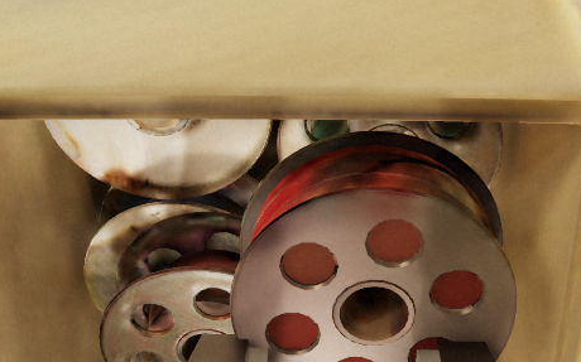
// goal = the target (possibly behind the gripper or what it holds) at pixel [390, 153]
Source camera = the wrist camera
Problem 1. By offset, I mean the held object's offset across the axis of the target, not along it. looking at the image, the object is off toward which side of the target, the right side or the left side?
the left side
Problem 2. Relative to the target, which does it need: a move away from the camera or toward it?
away
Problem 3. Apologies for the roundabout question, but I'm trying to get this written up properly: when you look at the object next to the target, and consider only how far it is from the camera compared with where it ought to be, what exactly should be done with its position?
Move it farther from the camera
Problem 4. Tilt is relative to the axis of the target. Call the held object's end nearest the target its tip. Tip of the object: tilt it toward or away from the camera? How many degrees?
Toward, 5.5°
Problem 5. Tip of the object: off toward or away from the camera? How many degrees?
Away, 5.5°
